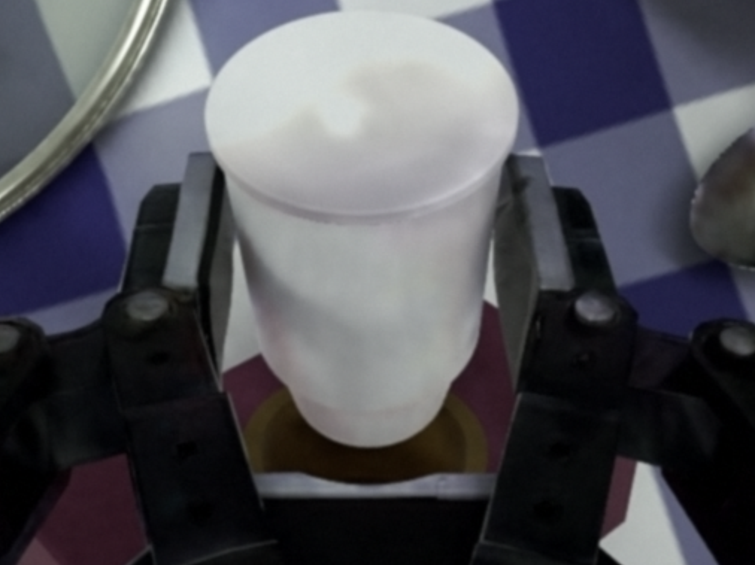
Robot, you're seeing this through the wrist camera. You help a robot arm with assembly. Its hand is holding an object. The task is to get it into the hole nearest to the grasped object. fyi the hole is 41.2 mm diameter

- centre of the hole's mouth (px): (364, 446)
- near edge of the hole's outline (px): (362, 525)
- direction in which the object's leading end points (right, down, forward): [0.01, 0.66, 0.75]
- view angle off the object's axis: 36°
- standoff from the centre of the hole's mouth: 15.7 mm
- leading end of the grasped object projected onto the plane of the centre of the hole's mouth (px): (368, 448)
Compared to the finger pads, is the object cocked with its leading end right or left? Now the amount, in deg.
2° right
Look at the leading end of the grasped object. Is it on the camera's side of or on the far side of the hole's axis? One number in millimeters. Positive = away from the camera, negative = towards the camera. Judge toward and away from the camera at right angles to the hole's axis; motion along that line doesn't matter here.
-0.5
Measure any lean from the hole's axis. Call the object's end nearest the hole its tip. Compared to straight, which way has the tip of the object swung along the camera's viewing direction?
Away from the camera
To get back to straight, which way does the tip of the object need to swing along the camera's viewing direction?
Toward the camera
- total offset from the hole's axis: 1.1 mm
